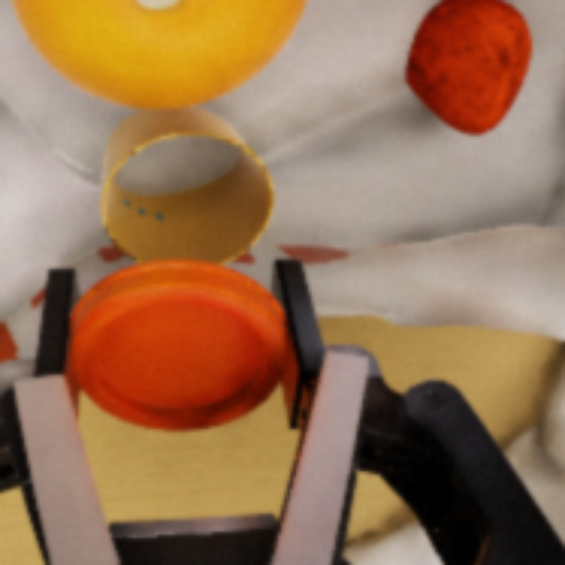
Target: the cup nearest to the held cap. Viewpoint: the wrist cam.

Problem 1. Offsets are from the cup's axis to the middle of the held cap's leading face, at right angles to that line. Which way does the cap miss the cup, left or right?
left
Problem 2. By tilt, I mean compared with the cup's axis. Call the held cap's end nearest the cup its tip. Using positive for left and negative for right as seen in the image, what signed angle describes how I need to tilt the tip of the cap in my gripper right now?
7°
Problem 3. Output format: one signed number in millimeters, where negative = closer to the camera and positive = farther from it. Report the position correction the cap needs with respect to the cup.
-14
